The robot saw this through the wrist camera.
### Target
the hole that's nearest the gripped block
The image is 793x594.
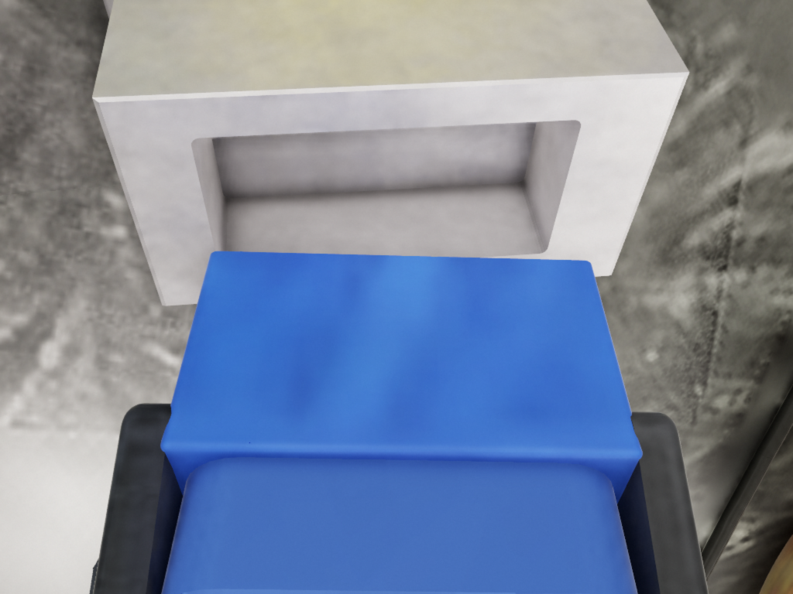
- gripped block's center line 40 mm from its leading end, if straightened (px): (430, 539)
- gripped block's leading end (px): (398, 320)

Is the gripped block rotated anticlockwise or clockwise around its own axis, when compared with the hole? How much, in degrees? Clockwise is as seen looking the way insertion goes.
clockwise, 0.7°

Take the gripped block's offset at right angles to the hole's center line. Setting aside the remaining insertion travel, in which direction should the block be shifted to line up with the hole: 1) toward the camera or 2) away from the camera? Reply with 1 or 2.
1

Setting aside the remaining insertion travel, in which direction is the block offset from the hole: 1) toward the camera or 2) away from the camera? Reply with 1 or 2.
2

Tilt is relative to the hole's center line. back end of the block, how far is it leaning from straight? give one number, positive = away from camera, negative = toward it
-7.1°

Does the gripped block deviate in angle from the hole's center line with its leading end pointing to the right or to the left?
right

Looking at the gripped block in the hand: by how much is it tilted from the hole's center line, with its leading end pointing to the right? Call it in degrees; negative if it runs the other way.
5.6
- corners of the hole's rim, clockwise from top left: (189, 138), (582, 119), (546, 253), (220, 274)

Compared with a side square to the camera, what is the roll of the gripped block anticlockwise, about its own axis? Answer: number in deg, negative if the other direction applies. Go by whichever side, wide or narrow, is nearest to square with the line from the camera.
-2.5
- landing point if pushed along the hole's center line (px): (387, 243)
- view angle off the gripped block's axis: 46.5°
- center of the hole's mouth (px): (388, 202)
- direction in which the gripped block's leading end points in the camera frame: [0.00, -0.70, 0.71]
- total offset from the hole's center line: 11.0 mm
